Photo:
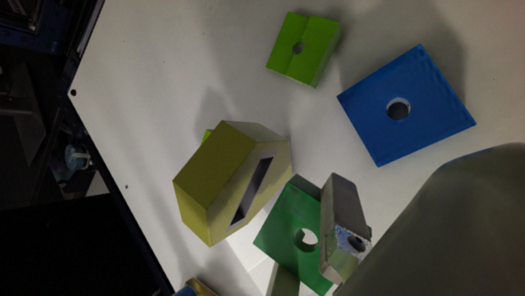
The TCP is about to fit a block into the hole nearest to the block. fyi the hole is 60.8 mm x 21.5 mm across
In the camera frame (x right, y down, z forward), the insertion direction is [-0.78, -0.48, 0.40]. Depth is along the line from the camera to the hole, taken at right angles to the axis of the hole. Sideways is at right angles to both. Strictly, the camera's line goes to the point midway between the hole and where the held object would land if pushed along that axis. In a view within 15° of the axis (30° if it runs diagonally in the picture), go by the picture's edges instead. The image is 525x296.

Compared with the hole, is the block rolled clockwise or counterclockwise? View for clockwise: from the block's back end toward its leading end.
counterclockwise
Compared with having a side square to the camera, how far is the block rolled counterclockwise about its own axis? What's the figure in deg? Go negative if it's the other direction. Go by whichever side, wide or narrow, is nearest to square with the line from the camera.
+32
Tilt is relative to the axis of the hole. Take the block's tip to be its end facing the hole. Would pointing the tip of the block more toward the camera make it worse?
Yes
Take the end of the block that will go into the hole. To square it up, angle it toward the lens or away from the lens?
Away from the lens
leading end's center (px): [274, 208]
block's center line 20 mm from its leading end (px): [296, 224]
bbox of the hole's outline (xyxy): [229, 156, 273, 226]
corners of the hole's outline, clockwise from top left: [260, 159], [273, 156], [244, 217], [229, 226]
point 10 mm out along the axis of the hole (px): [261, 198]
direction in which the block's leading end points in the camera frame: [-0.81, -0.51, 0.28]
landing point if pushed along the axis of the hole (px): [251, 191]
